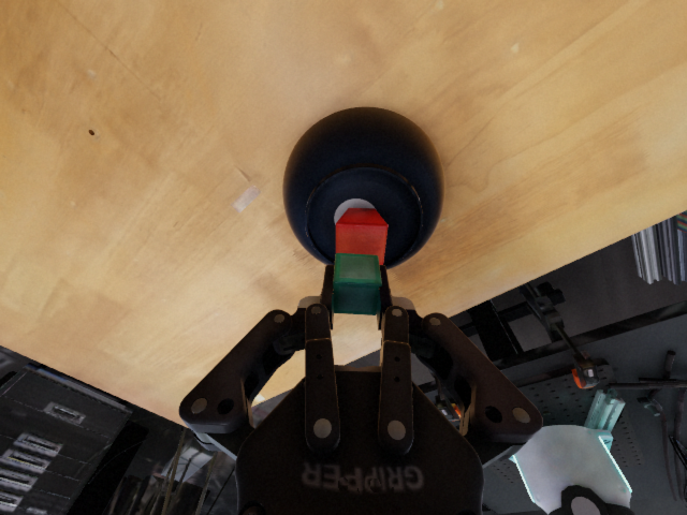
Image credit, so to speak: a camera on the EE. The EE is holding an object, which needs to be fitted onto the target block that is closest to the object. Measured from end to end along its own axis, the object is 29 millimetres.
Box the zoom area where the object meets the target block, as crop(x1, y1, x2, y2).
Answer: crop(290, 190, 440, 340)
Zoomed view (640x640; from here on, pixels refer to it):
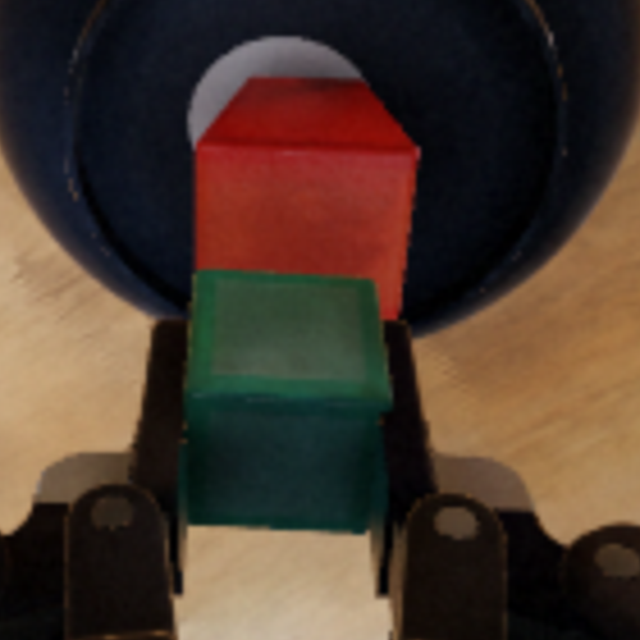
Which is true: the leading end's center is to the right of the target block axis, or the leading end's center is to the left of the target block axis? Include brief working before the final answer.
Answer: Leading end at [279, 338], target block at [301, 238]
Gap along the axis ≈ 34.1 mm
Pushed straight on, it lands at [281, 226]
Its miss has a component of 20.3 px to the left
Scale that way ≈ 5.37 px/mm
Offset = 20.3 / 5.37 = 3.8 mm
=> left
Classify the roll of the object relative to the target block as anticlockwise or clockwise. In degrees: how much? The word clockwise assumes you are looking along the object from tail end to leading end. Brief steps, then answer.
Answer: Across its leading end, its midline runs from [191, 333] to [366, 343]
Matched to the target block, that would run from [191, 336] to [367, 340]
So it's rolled about 2° clockwise
=> 2° clockwise
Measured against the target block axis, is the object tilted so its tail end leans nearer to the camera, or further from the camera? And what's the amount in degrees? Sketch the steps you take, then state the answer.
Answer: Leading end at [279, 338]
20 mm back along its center line: [280, 422]
If it were straight, that would be at [277, 420]
The difference has a component of 2.0 px further from the camera
At about 5.07 px/mm, that's 2.0 / 5.07 = 0.4 mm
Its tail end leans asin(0.4 / 20) = 1° that way, so its leading end points nearer to the camera
=> 1° further
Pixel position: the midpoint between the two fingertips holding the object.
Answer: [279, 366]
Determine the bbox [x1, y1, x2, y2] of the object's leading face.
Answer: [188, 264, 377, 406]
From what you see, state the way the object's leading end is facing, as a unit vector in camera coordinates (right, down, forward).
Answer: [0.02, -0.59, 0.81]
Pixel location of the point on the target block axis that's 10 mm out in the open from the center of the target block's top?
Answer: [301, 268]
